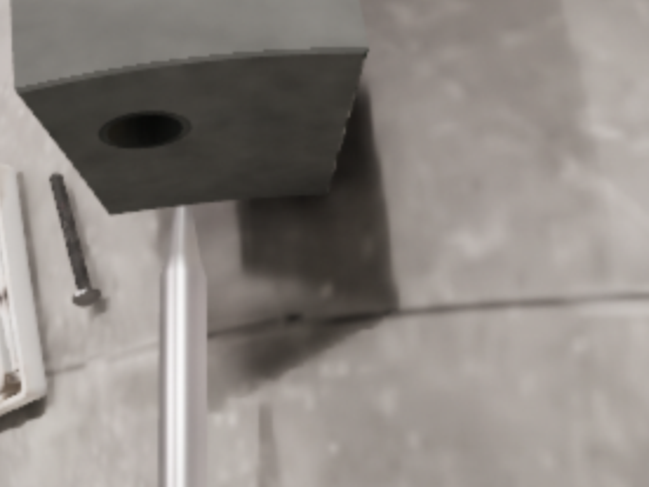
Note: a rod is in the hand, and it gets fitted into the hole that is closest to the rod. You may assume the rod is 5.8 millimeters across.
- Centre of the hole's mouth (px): [145, 130]
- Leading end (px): [183, 210]
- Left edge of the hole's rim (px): [106, 135]
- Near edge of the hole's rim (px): [142, 115]
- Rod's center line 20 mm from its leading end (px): [183, 353]
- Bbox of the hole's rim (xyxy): [107, 114, 183, 145]
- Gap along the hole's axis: 12.2 mm
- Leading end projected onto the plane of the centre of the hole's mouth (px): [173, 128]
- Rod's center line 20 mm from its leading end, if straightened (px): [198, 358]
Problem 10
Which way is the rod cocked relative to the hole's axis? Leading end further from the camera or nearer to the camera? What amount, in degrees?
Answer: 10° further
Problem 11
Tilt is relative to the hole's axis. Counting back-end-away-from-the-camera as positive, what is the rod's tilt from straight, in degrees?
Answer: -10 degrees
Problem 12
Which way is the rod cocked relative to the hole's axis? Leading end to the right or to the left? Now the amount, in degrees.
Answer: 5° right
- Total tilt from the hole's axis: 11°
